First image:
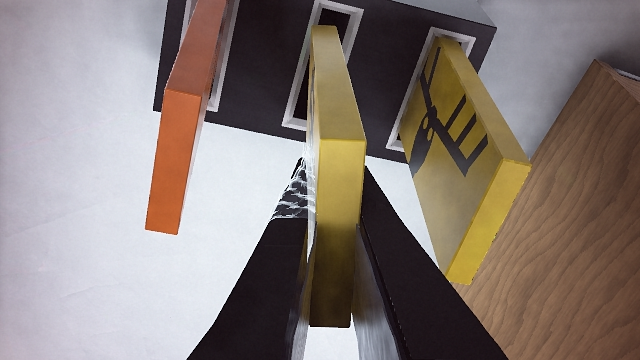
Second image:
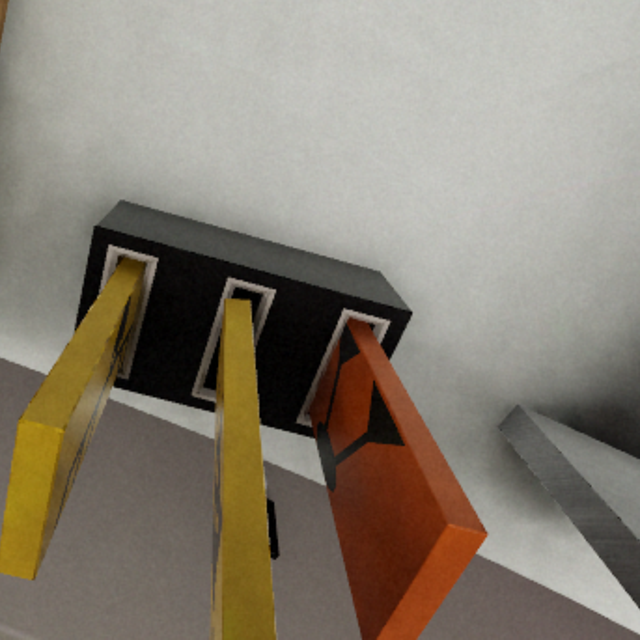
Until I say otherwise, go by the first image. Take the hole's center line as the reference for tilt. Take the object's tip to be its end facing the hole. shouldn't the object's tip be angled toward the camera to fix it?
yes

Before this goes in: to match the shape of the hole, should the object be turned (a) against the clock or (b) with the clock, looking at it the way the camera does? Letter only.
b

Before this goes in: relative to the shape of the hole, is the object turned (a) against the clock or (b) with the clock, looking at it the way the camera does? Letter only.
a

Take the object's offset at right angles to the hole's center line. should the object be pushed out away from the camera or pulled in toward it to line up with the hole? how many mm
pulled in toward the camera, 2.1 mm

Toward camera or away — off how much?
2.1 mm away from the camera.
